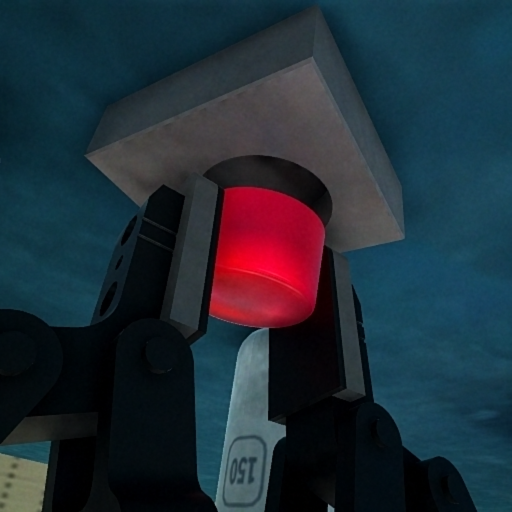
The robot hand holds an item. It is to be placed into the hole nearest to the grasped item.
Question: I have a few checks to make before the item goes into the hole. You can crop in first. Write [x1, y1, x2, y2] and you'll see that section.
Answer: [160, 130, 380, 350]
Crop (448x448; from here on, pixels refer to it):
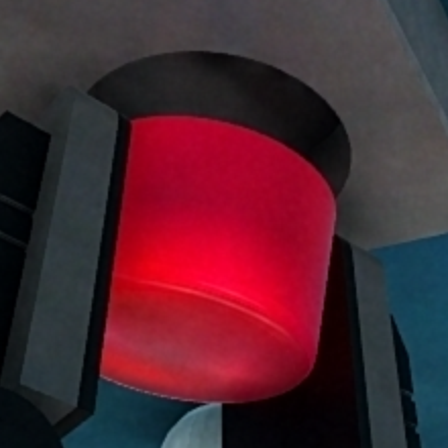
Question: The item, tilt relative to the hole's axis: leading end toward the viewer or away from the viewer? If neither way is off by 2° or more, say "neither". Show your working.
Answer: Leading end at (203, 199)
10 mm back along its center line: (187, 275)
If it were straight, that would be at (192, 272)
The difference has a component of 4.9 px away from the viewer
At about 5.11 px/mm, that's 4.9 / 5.11 = 1.0 mm
Its tail end leans asin(1.0 / 10) = 6° that way, so its leading end points toward the viewer
So: Toward
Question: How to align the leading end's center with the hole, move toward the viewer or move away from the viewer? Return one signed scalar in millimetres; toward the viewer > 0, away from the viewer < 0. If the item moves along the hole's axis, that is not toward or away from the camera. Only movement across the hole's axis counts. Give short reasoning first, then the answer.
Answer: Leading end at (203, 199), hole at (209, 155)
Gap along the axis ≈ 4.5 mm
Pushed straight in, it lands at (208, 169)
Its miss has a component of 13.6 px away from the viewer
Scale that way ≈ 5.63 px/mm
Offset = 13.6 / 5.63 = 2.4 mm
So: 2.4
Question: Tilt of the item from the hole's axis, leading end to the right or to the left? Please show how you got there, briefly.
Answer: Leading end at (203, 199)
10 mm back along its center line: (187, 275)
If it were straight, that would be at (192, 272)
The difference has a component of 5.0 px to the left
At about 9.26 px/mm, that's 5.0 / 9.26 = 0.5 mm
Its tail end leans asin(0.5 / 10) = 3° that way, so its leading end points to the right
So: Right
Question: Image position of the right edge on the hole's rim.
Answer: (348, 176)
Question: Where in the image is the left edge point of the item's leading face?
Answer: (75, 174)
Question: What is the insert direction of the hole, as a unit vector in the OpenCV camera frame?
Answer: [0.12, -0.81, 0.57]
